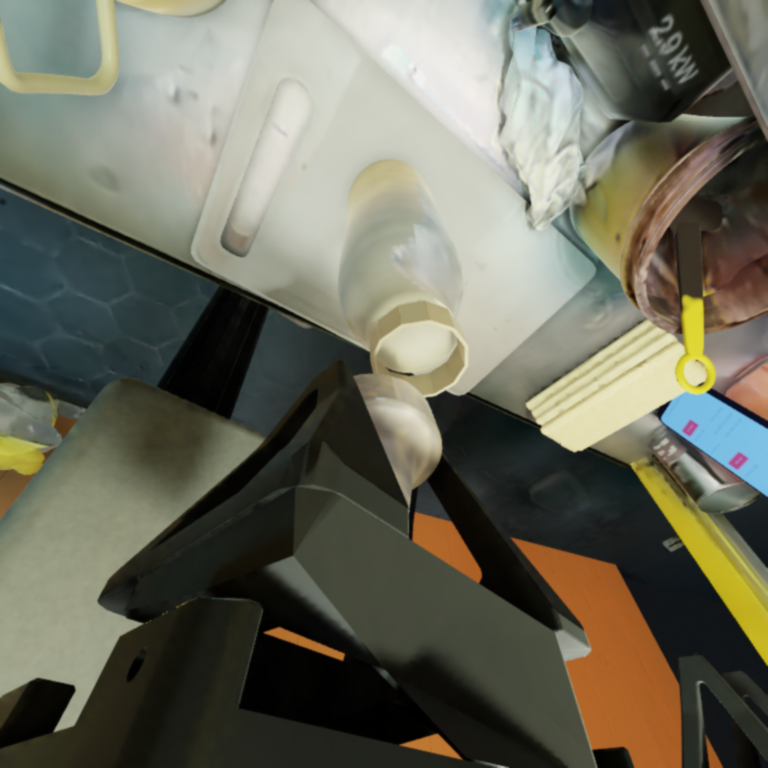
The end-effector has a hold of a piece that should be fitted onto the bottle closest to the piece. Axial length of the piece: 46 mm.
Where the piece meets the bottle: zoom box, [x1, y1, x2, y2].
[250, 250, 540, 540]
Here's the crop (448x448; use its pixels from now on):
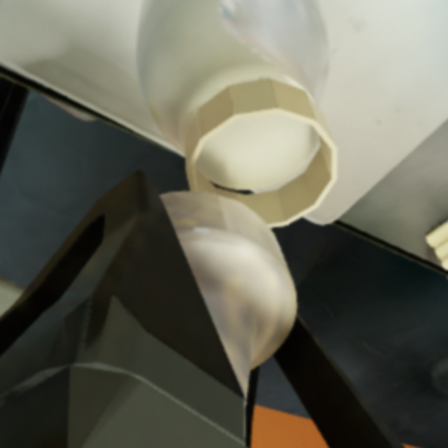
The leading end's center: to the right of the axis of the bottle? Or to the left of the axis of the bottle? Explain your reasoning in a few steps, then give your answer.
Leading end at (189, 267), bottle at (262, 174)
Gap along the axis ≈ 22.2 mm
Pushed straight on, it lands at (186, 205)
Its miss has a component of 79.4 px to the left
Scale that way ≈ 3.85 px/mm
Offset = 79.4 / 3.85 = 20.6 mm
Answer: Left
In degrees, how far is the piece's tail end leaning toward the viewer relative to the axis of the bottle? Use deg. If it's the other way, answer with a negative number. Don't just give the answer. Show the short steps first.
Leading end at (189, 267)
10 mm back along its center line: (192, 295)
If it were straight, that would be at (190, 300)
The difference has a component of 4.8 px toward the viewer
At about 2.94 px/mm, that's 4.8 / 2.94 = 1.6 mm
Its tail end leans asin(1.6 / 10) = 9° that way, so its leading end points away from the viewer
Answer: 9
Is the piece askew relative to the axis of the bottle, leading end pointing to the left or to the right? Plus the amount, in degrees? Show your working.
Leading end at (189, 267)
10 mm back along its center line: (192, 295)
If it were straight, that would be at (190, 300)
The difference has a component of 2.4 px to the right
At about 4.52 px/mm, that's 2.4 / 4.52 = 0.5 mm
Its tail end leans asin(0.5 / 10) = 3° that way, so its leading end points to the left
Answer: Left, 3 degrees
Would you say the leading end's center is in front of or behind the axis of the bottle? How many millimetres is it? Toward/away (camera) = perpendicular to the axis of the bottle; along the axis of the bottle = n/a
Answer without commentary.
Behind, 7.0 mm
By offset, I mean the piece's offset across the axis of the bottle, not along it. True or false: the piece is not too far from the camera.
False
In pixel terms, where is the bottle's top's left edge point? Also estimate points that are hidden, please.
(187, 184)
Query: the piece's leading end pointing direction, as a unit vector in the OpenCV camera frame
[-0.09, -0.52, 0.85]
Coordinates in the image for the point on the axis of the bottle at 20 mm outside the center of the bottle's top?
(274, 228)
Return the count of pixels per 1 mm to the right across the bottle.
3.9
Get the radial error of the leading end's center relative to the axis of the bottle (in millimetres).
21.8 mm
